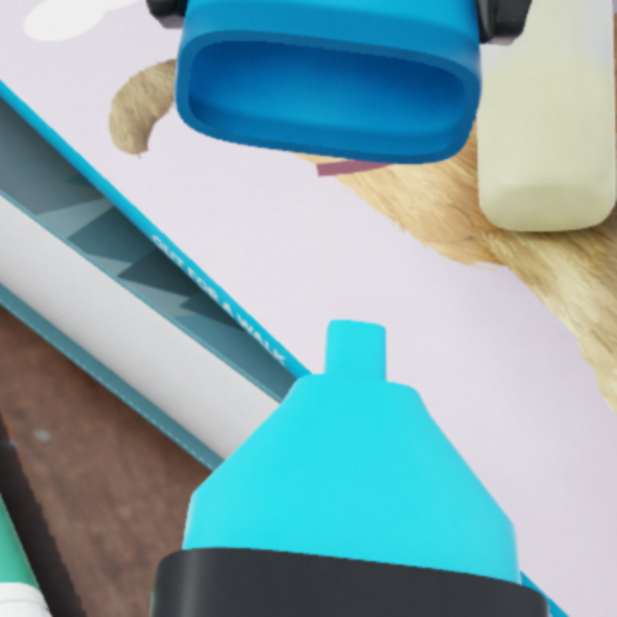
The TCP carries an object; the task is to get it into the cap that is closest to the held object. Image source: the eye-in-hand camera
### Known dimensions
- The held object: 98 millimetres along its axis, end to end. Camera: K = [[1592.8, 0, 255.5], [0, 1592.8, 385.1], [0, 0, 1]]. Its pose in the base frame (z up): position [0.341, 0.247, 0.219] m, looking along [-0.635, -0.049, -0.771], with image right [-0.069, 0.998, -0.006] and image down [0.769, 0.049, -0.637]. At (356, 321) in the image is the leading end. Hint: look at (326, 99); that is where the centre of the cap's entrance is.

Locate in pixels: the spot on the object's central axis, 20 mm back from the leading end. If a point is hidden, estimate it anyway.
(349, 541)

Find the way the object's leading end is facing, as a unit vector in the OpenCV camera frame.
[0.06, -0.80, 0.59]

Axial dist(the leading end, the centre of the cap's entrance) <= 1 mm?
No

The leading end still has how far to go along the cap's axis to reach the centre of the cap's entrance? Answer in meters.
0.0255 m

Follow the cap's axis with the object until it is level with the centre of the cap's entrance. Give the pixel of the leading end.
(365, 104)

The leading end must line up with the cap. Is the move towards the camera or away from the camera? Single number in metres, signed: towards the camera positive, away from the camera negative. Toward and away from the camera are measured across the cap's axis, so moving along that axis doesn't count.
0.0004

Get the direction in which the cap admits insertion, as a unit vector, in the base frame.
[-1.00, 0.00, 0.02]

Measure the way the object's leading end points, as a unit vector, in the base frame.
[-1.00, -0.01, 0.06]

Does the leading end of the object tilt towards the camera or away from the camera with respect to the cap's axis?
Towards

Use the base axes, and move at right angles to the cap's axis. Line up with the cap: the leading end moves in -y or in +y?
-y

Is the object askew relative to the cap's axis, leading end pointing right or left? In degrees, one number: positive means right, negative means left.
0
